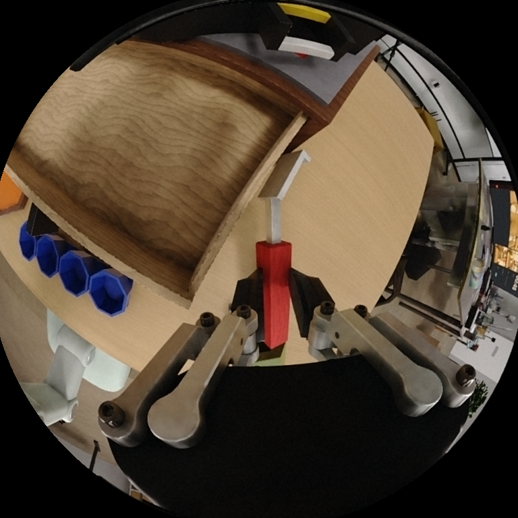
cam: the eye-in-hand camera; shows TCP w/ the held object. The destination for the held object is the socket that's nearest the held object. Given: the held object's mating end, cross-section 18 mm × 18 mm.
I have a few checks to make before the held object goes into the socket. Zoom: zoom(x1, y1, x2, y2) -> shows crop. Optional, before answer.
zoom(220, 240, 370, 390)
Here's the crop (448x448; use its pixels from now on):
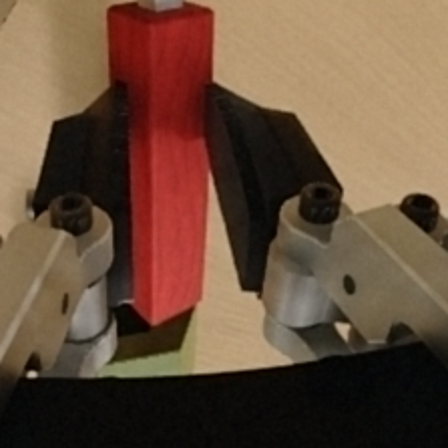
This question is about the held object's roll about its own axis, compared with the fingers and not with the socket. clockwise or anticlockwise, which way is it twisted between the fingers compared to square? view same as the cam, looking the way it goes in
anticlockwise
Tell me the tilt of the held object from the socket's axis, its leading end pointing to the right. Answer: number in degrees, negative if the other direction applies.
0
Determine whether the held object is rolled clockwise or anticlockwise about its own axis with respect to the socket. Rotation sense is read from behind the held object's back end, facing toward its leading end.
Anticlockwise
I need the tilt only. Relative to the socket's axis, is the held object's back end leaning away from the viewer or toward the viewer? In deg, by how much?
Toward, 6°
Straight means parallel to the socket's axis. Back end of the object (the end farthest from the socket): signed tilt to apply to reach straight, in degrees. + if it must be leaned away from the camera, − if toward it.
6°
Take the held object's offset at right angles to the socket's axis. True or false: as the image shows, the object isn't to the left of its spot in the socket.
True
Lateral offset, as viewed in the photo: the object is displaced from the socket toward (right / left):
Right
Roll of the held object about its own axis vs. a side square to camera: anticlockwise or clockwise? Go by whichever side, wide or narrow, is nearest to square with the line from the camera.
Anticlockwise
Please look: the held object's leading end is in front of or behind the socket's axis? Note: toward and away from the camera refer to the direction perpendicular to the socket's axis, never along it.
In front
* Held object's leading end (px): (160, 297)
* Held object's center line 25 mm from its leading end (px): (161, 227)
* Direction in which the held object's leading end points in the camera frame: [0.04, 0.95, 0.32]
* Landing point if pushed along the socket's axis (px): (160, 329)
